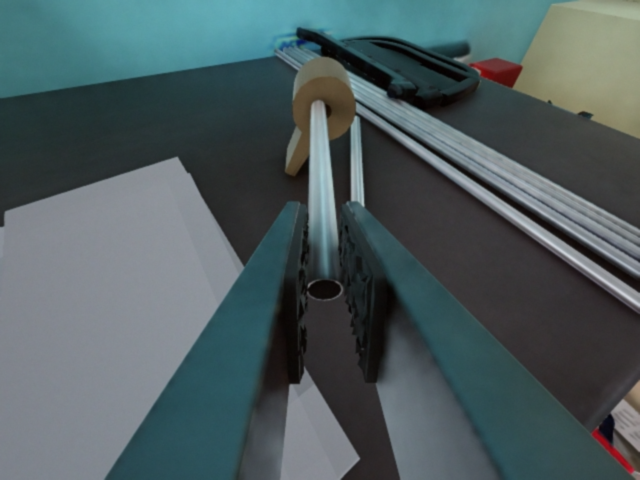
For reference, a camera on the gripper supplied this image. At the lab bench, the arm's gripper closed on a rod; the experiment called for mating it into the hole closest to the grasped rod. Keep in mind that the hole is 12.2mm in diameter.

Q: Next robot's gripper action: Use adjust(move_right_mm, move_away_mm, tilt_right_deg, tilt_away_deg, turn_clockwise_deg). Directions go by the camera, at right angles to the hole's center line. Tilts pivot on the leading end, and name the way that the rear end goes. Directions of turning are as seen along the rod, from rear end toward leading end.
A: adjust(4.6, 5.2, 0, 7, 0)
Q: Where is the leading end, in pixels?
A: (318, 107)
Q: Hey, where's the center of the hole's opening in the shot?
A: (324, 111)
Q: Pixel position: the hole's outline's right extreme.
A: (331, 111)
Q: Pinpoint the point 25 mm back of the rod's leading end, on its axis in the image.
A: (318, 118)
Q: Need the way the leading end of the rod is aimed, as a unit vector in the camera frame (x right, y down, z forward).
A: [-0.02, -0.69, 0.72]
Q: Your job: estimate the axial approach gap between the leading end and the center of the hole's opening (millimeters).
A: 3.4 mm
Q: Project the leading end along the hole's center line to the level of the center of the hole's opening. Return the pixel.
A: (318, 105)
